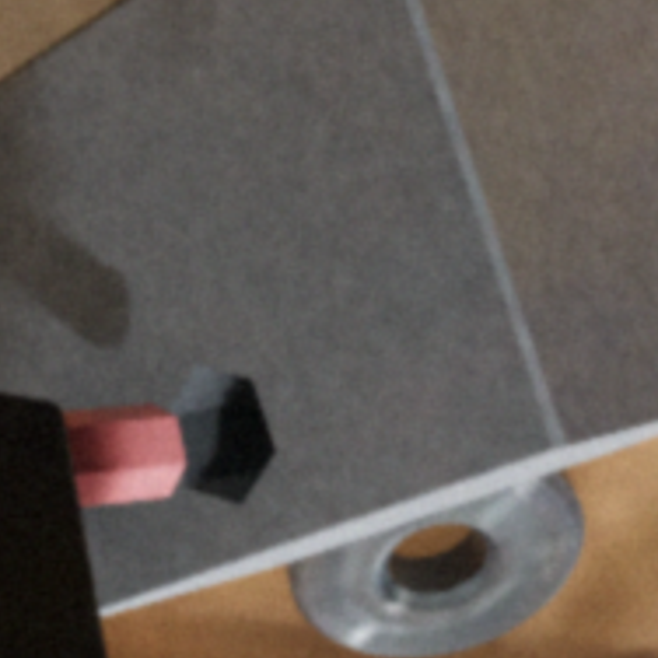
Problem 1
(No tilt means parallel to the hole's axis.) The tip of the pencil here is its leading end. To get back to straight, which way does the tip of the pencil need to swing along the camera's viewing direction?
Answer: Away from the camera
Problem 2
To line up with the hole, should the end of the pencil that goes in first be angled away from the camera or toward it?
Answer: away
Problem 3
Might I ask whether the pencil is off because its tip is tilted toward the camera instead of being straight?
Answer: Yes
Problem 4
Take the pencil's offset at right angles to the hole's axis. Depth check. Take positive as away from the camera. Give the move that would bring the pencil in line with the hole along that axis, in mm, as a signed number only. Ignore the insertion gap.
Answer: +5
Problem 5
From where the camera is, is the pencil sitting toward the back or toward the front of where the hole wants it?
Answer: front
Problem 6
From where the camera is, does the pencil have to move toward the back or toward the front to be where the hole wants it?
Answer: back
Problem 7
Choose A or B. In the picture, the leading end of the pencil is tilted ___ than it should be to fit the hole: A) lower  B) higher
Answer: A
